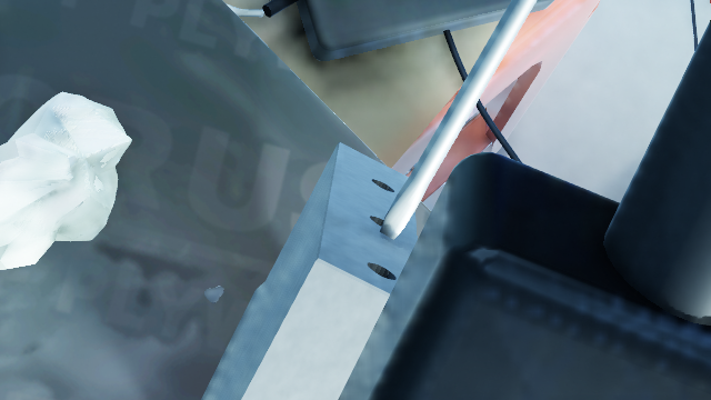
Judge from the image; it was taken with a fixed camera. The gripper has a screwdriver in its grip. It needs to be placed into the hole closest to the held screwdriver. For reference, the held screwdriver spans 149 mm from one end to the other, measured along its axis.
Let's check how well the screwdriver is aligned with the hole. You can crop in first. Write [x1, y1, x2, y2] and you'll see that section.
[300, 120, 490, 310]
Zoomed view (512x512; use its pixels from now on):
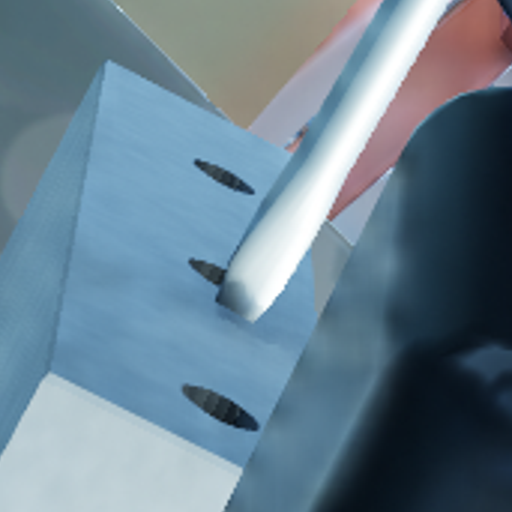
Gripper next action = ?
Move the screwdriver 2.0 mm left and 9.3 mm farther from the camera. Then slide it straight in.
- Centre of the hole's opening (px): (222, 278)
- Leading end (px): (234, 311)
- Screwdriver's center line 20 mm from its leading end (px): (367, 82)
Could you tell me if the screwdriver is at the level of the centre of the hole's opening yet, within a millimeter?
Yes
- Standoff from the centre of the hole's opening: 0.7 mm
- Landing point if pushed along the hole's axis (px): (230, 319)
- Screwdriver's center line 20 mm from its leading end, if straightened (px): (362, 79)
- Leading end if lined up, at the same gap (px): (226, 270)
